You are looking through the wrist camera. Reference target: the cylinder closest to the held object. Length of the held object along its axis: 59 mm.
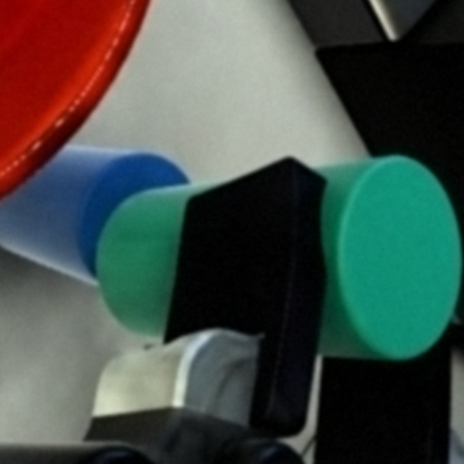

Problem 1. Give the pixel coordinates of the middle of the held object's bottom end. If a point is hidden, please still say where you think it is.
(159, 265)
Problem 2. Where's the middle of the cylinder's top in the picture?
(142, 225)
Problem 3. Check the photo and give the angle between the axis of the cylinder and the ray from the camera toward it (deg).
32 degrees
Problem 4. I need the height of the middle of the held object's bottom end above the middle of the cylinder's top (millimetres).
9.5 mm
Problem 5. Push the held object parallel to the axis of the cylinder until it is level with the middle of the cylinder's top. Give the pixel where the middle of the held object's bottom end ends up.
(133, 257)
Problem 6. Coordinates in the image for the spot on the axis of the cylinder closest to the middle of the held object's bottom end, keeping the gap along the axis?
(168, 231)
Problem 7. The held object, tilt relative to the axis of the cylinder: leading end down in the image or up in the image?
down
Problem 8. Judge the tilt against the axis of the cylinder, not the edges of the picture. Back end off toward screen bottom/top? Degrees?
Toward screen top, 10°
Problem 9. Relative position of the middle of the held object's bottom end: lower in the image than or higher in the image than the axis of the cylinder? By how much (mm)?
lower, 6.8 mm
